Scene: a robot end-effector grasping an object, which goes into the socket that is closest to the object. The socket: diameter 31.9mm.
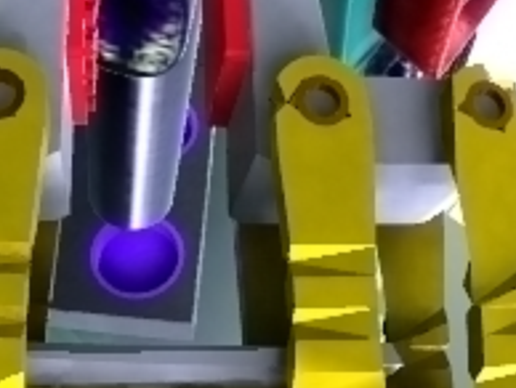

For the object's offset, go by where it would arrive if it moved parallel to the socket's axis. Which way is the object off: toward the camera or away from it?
Toward the camera, 7.7 mm.
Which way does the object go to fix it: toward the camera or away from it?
Away from the camera, 7.7 mm.
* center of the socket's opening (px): (137, 254)
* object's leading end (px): (130, 193)
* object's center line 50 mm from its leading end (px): (136, 107)
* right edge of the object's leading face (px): (172, 187)
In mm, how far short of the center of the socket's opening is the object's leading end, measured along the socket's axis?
Unclear at this size: about 45 to 78 mm. A closer look would settle it.
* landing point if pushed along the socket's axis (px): (144, 272)
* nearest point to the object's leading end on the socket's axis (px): (122, 172)
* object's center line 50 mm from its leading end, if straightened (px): (115, 104)
